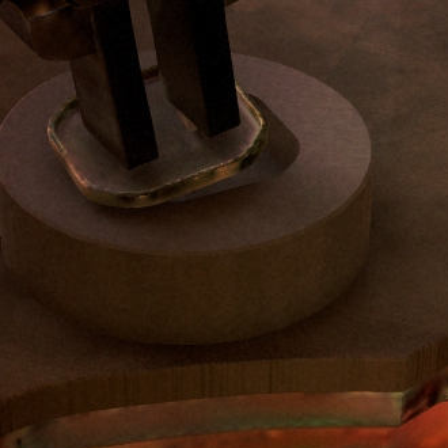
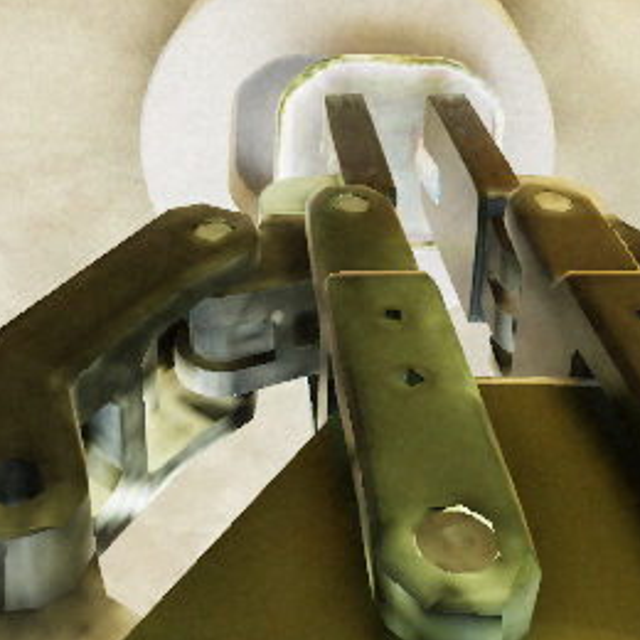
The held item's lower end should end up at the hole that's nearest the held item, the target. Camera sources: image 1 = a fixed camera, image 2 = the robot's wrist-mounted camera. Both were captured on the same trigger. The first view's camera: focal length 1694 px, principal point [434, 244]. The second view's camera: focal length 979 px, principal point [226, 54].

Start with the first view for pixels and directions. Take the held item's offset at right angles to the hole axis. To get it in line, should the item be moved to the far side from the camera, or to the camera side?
To the far side from the camera, 6.4 mm.
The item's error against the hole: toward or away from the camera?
Toward
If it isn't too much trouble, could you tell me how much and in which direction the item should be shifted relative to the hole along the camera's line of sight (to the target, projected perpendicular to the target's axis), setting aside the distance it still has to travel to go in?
6.4 mm away from the camera
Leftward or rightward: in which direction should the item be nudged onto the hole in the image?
Rightward
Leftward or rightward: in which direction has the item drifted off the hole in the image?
Leftward
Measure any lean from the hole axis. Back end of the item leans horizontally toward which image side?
Left
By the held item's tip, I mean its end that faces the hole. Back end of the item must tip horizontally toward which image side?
Right
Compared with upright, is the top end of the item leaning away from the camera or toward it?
toward
